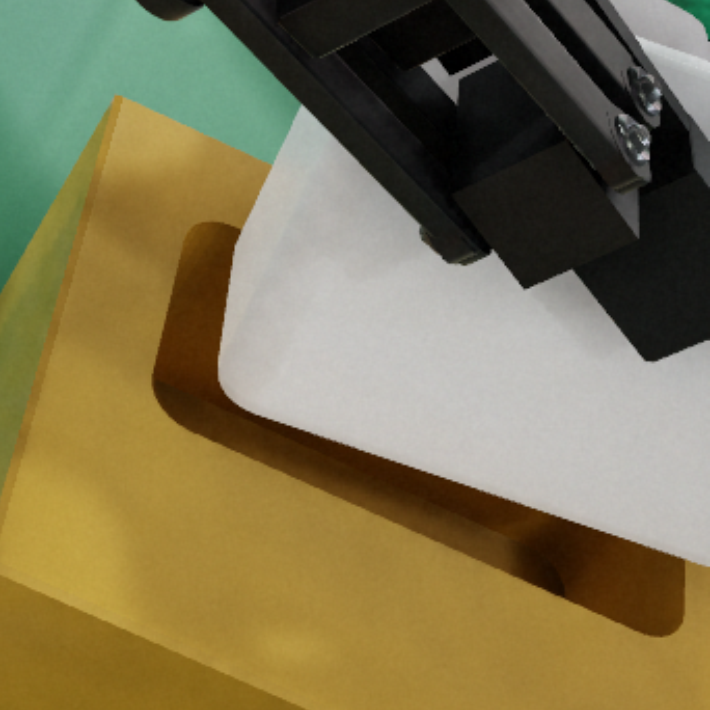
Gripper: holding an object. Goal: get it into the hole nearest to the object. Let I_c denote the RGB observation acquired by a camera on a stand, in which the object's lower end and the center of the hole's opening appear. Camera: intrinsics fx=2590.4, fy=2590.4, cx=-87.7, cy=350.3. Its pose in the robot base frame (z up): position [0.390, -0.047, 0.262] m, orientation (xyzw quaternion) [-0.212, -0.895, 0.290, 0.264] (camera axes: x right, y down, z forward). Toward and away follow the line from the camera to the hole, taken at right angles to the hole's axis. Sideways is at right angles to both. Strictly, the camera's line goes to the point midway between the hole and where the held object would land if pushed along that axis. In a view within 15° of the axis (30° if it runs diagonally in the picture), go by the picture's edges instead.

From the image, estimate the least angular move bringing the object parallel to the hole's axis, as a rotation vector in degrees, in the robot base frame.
[-7, -1, 0]

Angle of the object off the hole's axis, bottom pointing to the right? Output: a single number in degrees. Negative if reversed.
6.9

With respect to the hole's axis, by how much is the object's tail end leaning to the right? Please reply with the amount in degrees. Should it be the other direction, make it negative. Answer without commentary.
-6.9

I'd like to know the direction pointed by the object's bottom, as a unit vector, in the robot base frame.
[-0.03, 0.12, -0.99]

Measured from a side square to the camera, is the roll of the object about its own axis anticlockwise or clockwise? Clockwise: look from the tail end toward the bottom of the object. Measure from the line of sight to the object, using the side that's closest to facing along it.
Anticlockwise

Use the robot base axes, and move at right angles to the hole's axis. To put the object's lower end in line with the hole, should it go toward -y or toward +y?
-y

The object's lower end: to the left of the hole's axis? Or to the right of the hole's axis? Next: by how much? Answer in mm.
2.9 mm right

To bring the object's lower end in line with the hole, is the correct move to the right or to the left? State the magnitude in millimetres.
2.9 mm left

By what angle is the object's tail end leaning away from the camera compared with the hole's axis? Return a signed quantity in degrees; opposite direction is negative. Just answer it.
1.0

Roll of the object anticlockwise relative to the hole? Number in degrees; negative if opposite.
1.5

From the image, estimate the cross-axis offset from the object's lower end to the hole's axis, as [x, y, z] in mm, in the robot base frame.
[3.1, -2.0, 0.0]

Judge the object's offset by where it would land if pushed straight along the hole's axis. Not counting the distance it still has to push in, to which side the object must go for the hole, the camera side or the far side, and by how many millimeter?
To the camera side, 2.2 mm.
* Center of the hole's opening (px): (429, 422)
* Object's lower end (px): (480, 402)
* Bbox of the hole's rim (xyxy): [143, 207, 687, 652]
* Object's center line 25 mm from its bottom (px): (581, 231)
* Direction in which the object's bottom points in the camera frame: [-0.27, 0.71, 0.65]
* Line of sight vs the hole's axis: 51.2°
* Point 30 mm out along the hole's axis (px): (575, 239)
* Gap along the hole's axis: 4.6 mm
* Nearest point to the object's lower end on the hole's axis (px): (450, 396)
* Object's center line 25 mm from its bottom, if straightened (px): (604, 250)
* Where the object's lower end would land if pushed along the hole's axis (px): (459, 429)
